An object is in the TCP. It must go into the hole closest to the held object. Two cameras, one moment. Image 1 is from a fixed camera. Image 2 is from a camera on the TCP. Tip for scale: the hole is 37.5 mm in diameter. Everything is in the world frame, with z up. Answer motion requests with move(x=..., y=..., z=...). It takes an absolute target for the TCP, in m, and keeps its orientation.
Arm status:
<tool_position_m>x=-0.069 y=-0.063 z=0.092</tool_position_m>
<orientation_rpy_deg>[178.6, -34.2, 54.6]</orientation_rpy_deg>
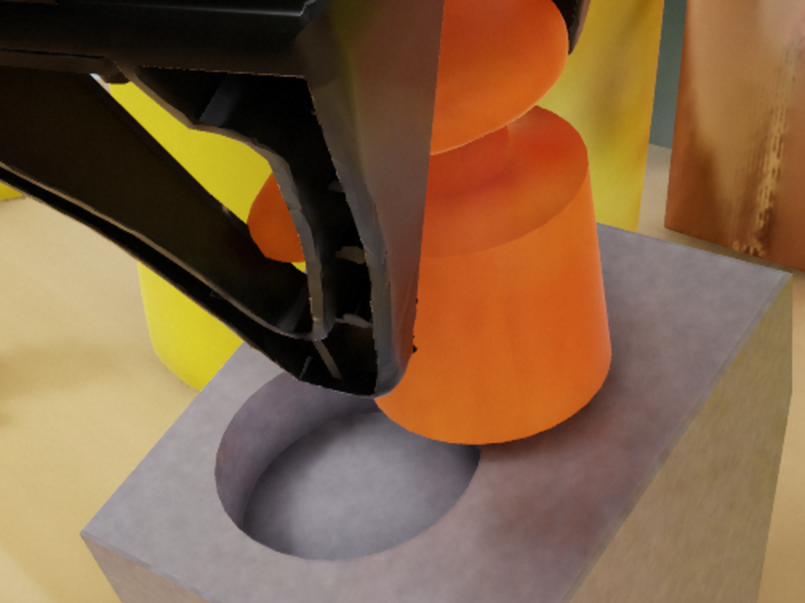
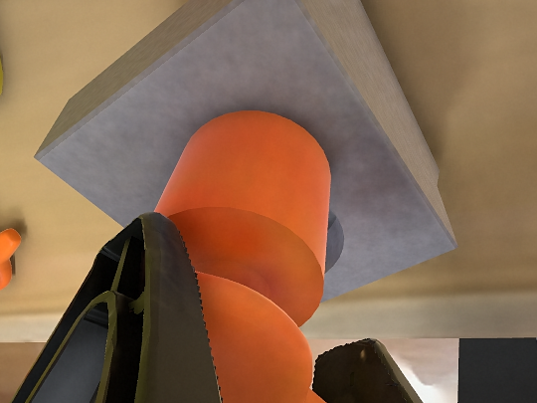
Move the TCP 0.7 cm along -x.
move(x=-0.076, y=-0.063, z=0.092)
